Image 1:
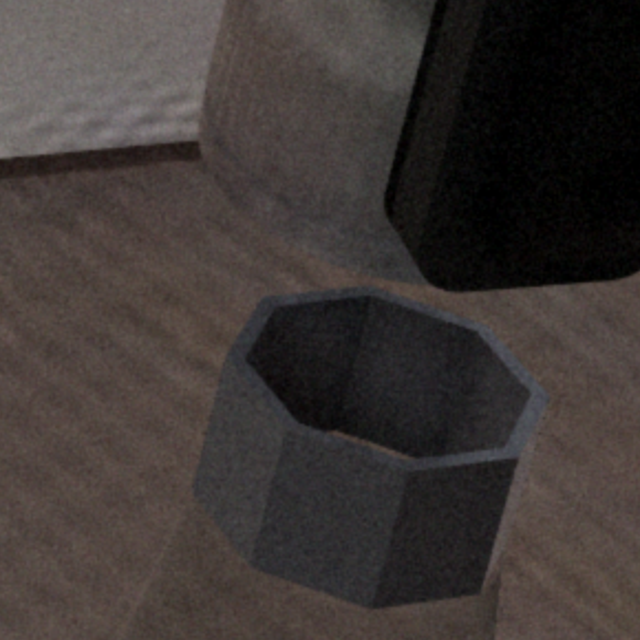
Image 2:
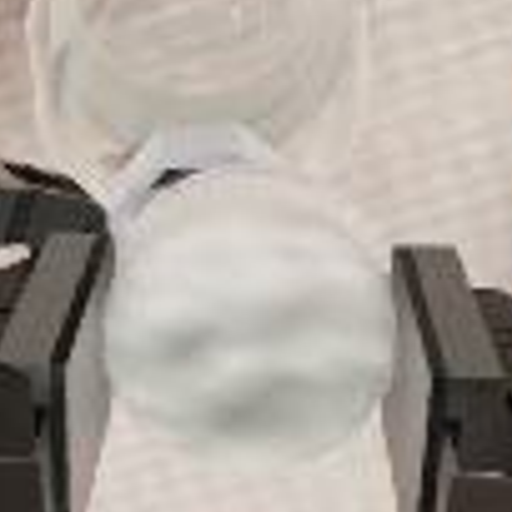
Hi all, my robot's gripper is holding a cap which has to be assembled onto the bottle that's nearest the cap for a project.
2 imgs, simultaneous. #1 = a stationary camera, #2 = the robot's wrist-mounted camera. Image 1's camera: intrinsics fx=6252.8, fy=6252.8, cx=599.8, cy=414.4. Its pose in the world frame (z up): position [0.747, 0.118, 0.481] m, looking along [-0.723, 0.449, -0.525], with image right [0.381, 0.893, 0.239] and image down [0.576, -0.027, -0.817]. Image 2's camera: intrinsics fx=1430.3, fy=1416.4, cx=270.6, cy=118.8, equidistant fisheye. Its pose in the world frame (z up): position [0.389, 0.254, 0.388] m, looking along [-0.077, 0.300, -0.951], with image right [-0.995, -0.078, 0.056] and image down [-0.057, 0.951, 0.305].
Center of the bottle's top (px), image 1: (388, 376)
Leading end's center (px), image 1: (394, 164)
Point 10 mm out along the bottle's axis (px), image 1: (416, 271)
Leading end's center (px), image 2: (251, 289)
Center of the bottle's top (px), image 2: (206, 245)
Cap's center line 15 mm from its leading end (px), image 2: (249, 343)
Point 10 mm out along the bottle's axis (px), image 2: (208, 277)
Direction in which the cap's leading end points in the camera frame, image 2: [0.00, -0.27, 0.96]
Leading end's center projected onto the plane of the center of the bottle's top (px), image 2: (245, 235)
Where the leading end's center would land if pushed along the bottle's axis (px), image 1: (347, 342)
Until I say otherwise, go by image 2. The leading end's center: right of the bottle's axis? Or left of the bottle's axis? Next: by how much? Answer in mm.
Right, 5.0 mm
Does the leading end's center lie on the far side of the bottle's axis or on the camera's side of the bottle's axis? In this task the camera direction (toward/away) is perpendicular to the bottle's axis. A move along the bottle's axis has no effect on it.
Camera's side
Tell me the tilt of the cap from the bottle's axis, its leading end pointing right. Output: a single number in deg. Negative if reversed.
3
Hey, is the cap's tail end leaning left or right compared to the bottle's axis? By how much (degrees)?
Left, 3 degrees
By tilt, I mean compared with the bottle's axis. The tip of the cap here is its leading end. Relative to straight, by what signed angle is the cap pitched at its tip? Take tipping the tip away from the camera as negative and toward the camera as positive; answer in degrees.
-2°
